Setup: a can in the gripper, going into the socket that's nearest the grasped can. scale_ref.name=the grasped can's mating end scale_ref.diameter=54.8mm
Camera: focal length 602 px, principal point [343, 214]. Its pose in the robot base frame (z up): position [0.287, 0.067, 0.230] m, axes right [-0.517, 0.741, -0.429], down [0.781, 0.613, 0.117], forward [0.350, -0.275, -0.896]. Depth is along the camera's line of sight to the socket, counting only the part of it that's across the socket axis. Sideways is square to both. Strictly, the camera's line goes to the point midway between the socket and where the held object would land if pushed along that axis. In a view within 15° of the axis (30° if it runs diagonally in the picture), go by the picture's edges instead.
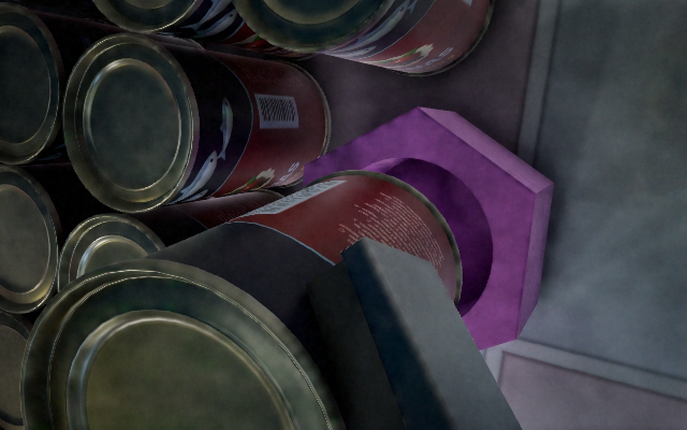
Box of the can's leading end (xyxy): [273, 169, 462, 361]
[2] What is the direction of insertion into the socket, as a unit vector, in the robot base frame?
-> [0.00, 0.00, -1.00]
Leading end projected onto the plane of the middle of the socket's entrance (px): [403, 248]
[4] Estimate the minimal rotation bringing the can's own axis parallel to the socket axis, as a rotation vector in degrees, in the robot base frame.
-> [7, -1, 0]
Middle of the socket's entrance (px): [403, 247]
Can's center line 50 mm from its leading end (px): [282, 342]
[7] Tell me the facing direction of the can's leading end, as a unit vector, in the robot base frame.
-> [-0.02, -0.12, -0.99]
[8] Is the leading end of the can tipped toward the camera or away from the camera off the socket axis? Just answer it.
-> Away
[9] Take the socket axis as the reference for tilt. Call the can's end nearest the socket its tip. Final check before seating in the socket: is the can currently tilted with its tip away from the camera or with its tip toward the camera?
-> It is tilted with its tip 2° away from the camera.
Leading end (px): [362, 268]
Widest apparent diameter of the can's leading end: 200 px
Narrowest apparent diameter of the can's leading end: 180 px
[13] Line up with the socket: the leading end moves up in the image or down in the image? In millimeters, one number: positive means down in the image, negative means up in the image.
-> -0.4
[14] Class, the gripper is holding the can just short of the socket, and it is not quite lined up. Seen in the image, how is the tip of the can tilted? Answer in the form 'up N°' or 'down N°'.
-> up 7°
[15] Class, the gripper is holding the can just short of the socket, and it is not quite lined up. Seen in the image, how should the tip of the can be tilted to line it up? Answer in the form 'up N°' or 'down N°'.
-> down 7°
